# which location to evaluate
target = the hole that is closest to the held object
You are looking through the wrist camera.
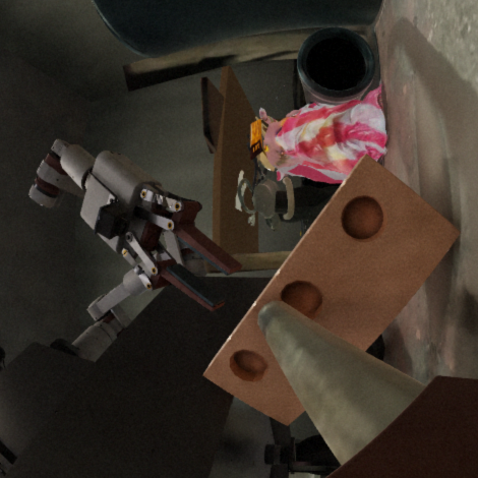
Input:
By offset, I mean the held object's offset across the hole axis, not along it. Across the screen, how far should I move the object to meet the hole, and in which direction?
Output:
14.4 mm to the right
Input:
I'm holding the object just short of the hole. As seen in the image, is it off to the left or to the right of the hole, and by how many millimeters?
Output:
To the left, 14.4 mm
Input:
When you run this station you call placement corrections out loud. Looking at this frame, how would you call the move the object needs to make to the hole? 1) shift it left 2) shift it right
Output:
2
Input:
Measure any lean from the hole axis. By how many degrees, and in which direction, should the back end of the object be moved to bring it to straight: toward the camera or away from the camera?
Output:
17°, away from the camera
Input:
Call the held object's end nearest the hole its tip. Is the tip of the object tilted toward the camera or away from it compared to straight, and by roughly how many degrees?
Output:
Away from the camera, 17°
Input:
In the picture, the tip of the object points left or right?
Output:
left
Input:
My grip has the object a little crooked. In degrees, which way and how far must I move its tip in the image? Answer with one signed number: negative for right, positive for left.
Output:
-15°
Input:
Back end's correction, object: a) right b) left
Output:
b
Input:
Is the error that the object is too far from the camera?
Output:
Yes
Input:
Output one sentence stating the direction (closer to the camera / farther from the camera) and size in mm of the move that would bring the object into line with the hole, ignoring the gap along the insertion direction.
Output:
Move it 14.5 mm closer to the camera.
